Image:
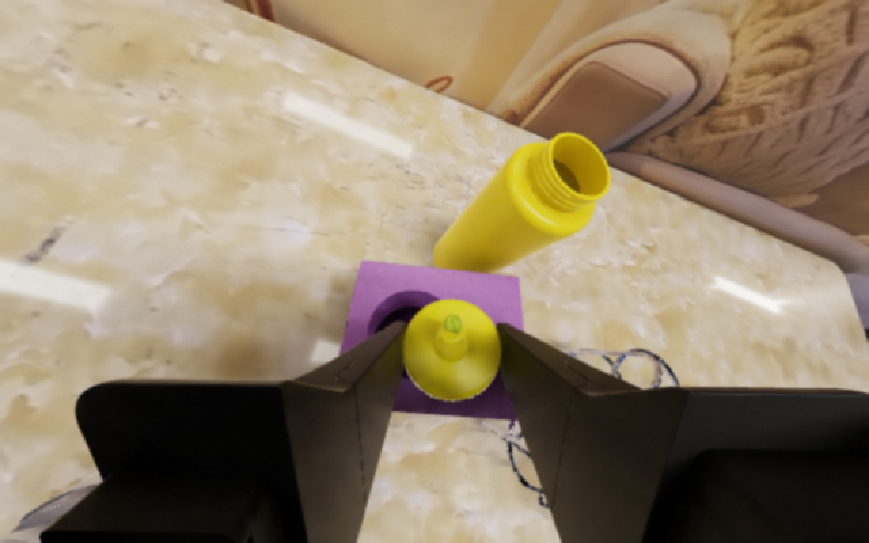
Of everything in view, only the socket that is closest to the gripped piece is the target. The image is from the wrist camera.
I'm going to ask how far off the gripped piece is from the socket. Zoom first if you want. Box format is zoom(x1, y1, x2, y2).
zoom(320, 260, 570, 510)
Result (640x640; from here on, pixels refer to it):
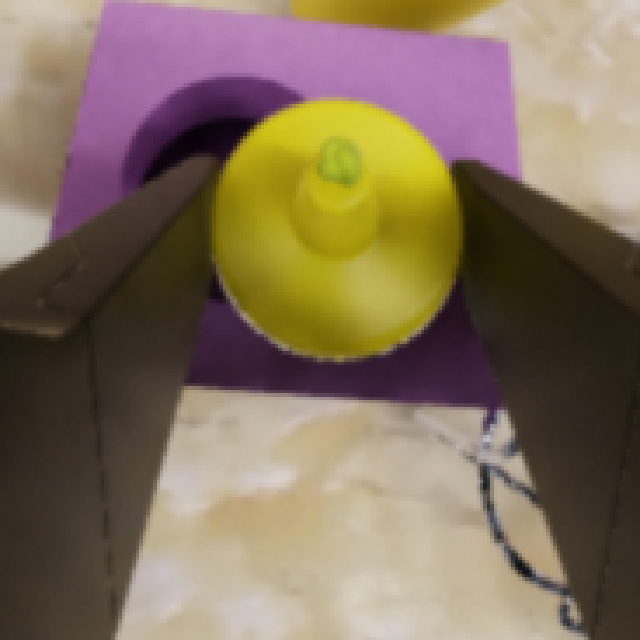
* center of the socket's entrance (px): (236, 179)
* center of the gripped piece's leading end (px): (334, 233)
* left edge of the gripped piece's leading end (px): (220, 234)
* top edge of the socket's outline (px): (240, 75)
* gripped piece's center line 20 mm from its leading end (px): (336, 208)
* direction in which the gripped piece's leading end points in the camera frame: [0.05, 0.45, 0.89]
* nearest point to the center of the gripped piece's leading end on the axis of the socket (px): (237, 163)
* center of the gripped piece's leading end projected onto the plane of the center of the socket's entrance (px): (325, 244)
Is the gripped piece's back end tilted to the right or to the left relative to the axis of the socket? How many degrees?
left, 8°
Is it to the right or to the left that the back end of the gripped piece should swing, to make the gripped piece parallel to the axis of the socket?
right
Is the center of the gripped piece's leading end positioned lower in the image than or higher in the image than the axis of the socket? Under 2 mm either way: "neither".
lower
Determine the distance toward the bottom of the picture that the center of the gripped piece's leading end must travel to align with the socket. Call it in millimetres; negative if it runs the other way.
-11.6
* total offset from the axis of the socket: 20.4 mm
